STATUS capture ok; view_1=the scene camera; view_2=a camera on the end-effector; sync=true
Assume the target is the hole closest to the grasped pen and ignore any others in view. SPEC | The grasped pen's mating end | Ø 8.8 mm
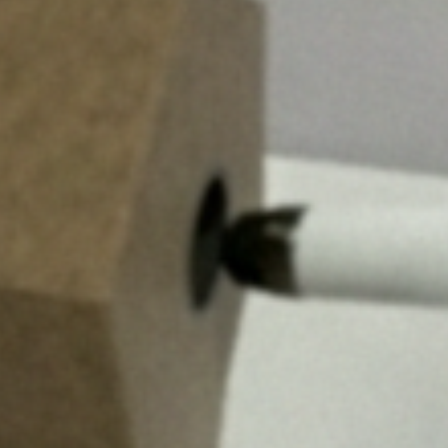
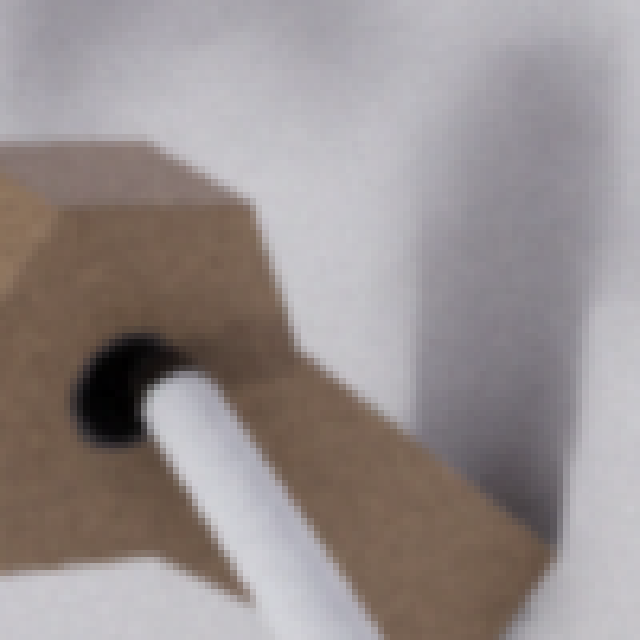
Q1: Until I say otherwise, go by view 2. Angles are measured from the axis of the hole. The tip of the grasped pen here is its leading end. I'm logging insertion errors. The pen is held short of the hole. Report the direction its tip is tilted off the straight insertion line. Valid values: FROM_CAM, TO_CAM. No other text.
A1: FROM_CAM

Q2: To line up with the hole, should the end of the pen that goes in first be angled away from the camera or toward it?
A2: toward

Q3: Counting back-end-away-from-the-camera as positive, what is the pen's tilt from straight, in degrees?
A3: -6.6 degrees

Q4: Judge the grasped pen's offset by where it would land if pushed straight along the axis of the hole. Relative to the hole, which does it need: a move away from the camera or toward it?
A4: toward

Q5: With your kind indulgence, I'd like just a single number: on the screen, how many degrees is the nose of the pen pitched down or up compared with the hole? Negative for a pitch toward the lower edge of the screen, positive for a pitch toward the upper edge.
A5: +12.4°

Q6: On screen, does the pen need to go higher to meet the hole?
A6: No
